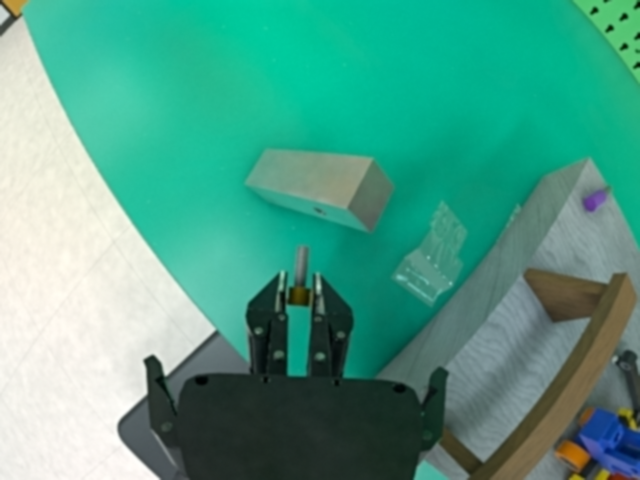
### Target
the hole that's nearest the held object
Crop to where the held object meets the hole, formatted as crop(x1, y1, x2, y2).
crop(230, 180, 370, 320)
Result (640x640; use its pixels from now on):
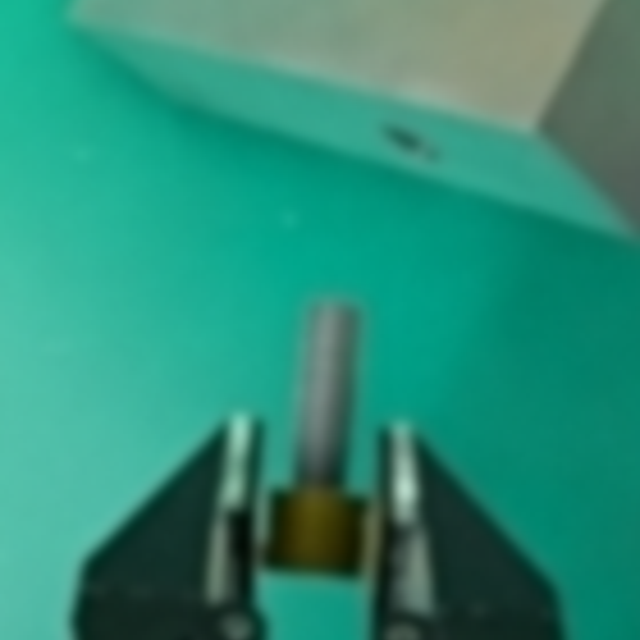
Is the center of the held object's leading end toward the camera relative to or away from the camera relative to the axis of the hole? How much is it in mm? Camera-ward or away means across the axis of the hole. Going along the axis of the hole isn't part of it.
Hard to tell from this view: somewhere between 14 mm toward and 1 mm toward. A closer look or another angle would help.
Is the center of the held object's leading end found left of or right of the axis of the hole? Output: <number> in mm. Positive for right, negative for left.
2
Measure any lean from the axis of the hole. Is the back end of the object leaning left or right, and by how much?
Right, 23°
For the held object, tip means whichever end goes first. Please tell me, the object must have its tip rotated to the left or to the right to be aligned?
To the right.
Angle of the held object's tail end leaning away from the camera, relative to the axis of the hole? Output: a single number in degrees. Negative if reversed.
-6
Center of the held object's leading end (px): x=336, y=304
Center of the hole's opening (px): x=409, y=142
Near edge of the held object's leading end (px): x=337, y=299
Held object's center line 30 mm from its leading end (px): x=316, y=516
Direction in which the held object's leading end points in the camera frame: [0.08, -0.98, 0.21]
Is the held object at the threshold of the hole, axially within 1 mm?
No
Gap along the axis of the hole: 27 mm
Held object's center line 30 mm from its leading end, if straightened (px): x=234, y=491
